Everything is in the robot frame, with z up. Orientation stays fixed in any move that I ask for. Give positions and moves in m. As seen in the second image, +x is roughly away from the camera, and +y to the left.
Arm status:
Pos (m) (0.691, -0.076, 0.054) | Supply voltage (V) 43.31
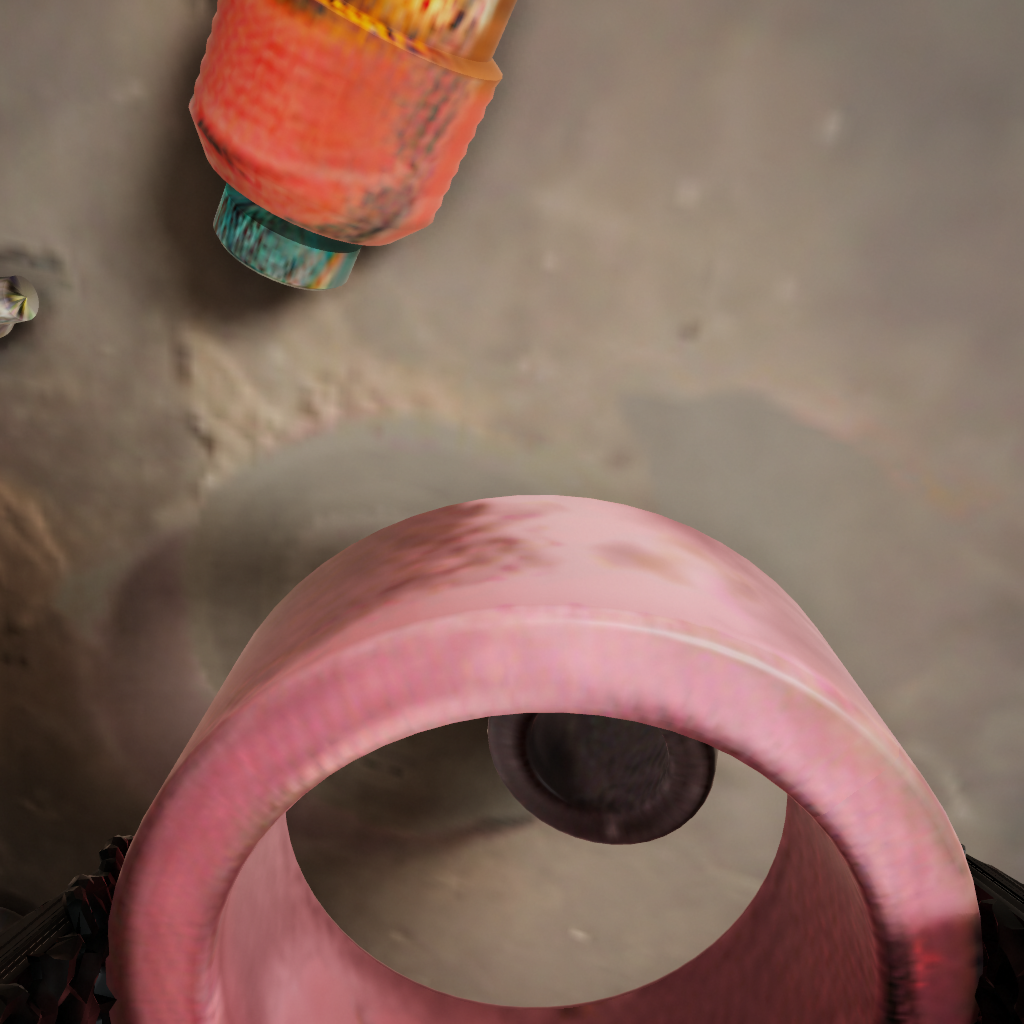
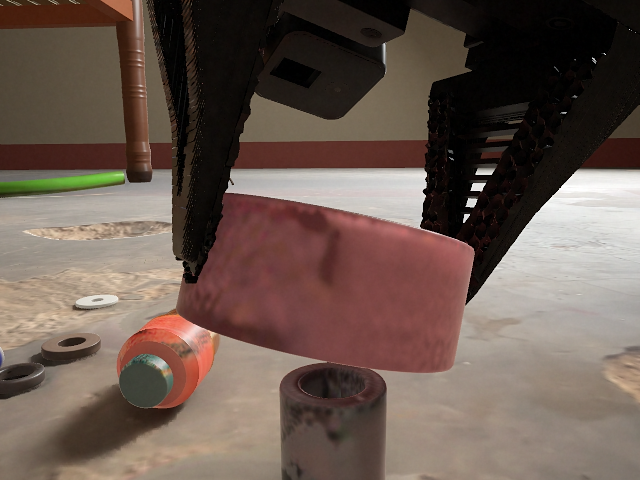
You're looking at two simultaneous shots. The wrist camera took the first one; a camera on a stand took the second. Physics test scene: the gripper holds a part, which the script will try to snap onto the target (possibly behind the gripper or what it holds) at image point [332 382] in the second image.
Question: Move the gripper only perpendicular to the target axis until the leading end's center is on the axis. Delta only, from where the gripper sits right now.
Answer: (-0.001, -0.005, 0.000)
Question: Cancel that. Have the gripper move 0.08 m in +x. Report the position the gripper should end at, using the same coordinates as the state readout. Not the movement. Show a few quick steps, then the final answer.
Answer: Now at (0.691, -0.076, 0.054)
Move by (0.080, 0.000, 0.000)
x: 0.691 + 0.080 = 0.771
y: -0.076 + 0.000 = -0.076
z: 0.054 + 0.000 = 0.054
So: (0.771, -0.076, 0.054)
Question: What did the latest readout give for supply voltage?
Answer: 43.31 V
